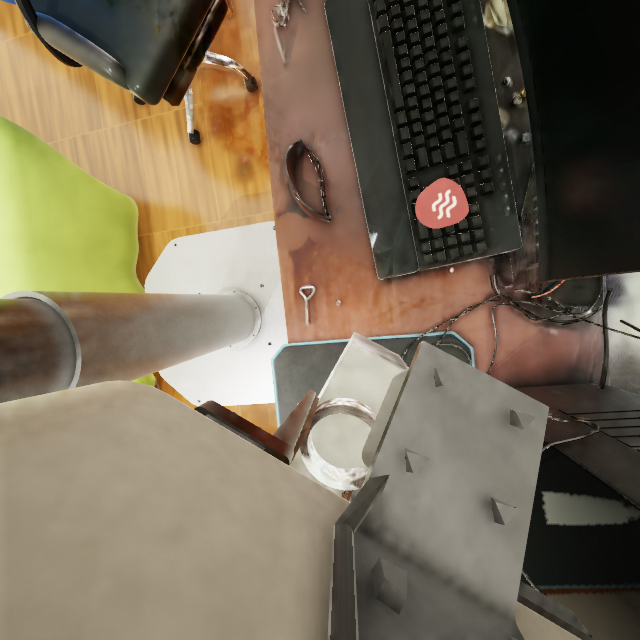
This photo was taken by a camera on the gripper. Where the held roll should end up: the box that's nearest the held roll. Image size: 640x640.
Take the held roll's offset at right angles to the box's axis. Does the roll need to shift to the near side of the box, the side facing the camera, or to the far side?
far
